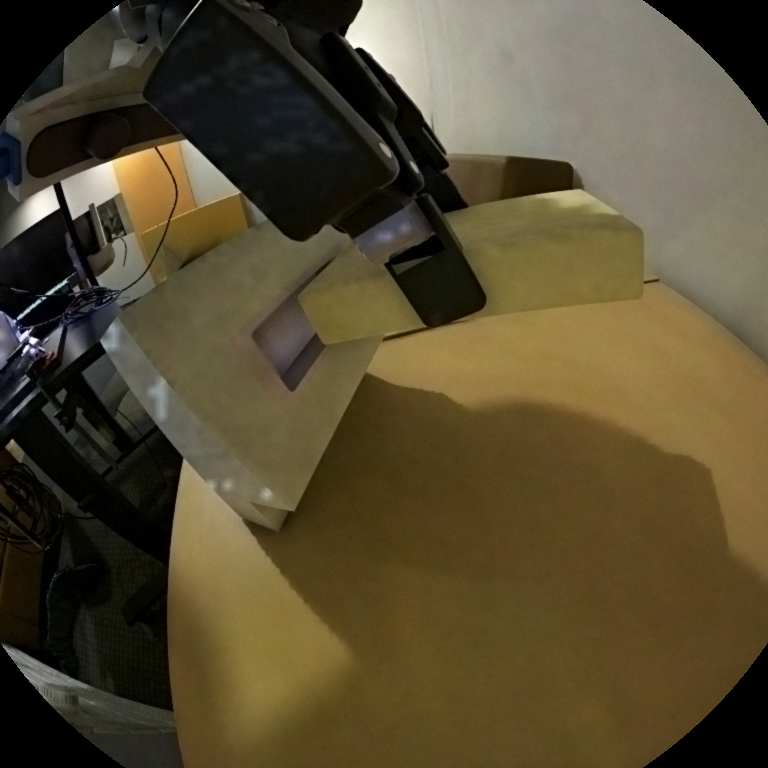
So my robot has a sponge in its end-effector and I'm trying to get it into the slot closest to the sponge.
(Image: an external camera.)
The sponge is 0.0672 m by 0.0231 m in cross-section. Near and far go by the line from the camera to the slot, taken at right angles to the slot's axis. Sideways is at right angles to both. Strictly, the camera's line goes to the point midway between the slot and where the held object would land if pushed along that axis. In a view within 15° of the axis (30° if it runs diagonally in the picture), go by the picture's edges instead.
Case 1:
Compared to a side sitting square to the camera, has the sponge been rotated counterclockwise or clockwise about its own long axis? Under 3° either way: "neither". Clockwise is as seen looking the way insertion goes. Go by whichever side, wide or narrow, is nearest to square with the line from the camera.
Counterclockwise
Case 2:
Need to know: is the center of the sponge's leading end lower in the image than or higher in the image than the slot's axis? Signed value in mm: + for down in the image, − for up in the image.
-9.0
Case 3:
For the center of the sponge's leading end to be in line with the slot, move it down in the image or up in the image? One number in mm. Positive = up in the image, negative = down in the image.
-9.0
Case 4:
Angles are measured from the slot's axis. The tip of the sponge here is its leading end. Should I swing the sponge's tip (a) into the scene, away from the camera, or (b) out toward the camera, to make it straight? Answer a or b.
a
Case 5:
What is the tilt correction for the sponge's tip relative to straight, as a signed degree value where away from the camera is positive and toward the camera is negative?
+2°
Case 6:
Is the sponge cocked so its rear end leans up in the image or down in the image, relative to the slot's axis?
Down
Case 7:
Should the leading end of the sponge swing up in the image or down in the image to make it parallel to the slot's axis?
Down
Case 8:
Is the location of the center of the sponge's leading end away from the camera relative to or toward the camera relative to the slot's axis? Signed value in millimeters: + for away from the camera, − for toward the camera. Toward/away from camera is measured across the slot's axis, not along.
+13.5
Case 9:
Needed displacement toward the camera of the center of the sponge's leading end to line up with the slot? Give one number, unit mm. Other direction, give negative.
+13.5
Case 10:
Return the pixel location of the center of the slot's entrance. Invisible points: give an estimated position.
(315, 313)
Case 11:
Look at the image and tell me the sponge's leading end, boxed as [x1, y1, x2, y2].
[294, 237, 372, 347]
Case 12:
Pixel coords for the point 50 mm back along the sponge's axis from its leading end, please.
(449, 255)
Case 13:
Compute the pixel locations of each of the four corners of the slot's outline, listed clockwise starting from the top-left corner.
(249, 334), (335, 255), (359, 301), (292, 394)
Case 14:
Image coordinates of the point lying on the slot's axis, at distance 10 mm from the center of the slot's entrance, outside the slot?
(333, 307)
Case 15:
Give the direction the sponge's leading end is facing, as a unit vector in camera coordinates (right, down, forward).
[-0.89, 0.09, 0.44]
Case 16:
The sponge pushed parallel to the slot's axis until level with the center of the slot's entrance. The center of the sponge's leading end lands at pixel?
(326, 288)
